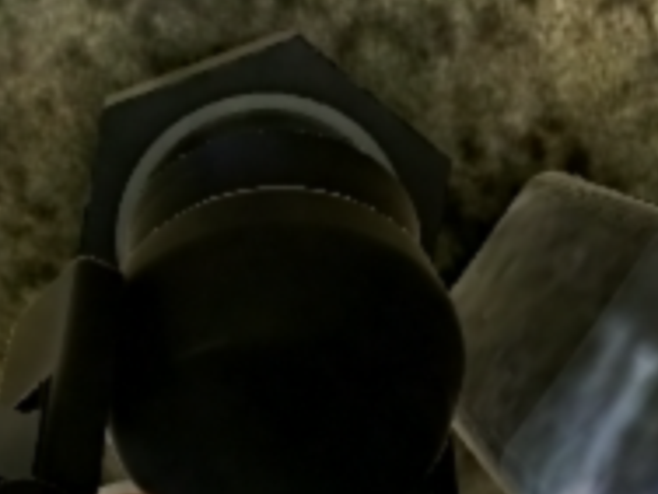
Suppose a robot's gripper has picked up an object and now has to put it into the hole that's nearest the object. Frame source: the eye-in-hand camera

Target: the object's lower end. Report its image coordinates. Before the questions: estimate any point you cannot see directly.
(272, 251)
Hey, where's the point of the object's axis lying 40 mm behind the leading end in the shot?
(281, 438)
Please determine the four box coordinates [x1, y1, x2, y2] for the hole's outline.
[132, 108, 392, 361]
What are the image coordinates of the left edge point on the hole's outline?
(131, 240)
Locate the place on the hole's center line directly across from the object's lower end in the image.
(283, 271)
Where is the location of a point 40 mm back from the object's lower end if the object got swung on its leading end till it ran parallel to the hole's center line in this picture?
(314, 323)
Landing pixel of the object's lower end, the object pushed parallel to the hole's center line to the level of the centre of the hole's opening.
(255, 220)
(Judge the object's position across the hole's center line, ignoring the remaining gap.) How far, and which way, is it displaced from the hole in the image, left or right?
1.7 mm left
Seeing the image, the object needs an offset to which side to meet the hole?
The right
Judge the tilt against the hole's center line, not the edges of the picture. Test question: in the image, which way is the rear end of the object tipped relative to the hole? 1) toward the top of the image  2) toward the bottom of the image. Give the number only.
2
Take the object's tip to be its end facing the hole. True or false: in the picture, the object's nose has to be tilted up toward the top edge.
False
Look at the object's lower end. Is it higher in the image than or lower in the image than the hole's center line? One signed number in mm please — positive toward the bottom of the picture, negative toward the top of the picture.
-3.6
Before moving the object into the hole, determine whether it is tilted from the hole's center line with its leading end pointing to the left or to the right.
right
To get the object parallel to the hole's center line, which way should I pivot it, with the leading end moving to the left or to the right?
left
